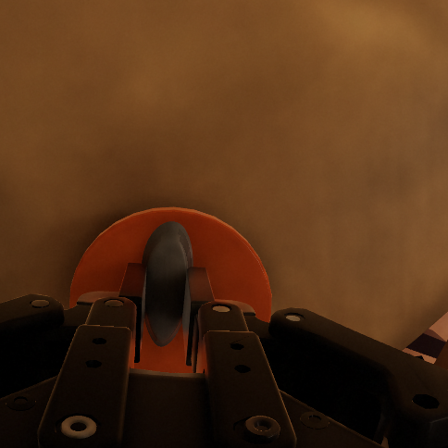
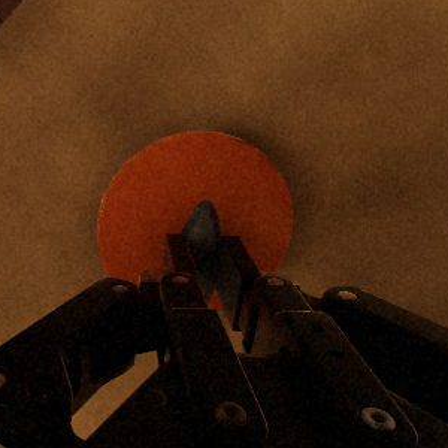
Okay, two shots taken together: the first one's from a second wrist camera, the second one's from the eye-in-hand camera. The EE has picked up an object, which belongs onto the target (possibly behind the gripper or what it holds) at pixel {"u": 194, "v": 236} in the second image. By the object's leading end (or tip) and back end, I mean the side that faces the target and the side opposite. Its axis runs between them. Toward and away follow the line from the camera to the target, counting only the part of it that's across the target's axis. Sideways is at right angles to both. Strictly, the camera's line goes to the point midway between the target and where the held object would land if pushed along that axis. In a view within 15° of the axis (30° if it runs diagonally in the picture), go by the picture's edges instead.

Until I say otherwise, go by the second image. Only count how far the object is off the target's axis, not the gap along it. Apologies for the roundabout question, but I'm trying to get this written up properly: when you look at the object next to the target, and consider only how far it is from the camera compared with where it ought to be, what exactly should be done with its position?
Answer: Move it closer to the camera
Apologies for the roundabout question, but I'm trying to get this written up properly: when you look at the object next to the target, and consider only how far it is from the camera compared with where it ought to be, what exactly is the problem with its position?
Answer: It's too far from the camera
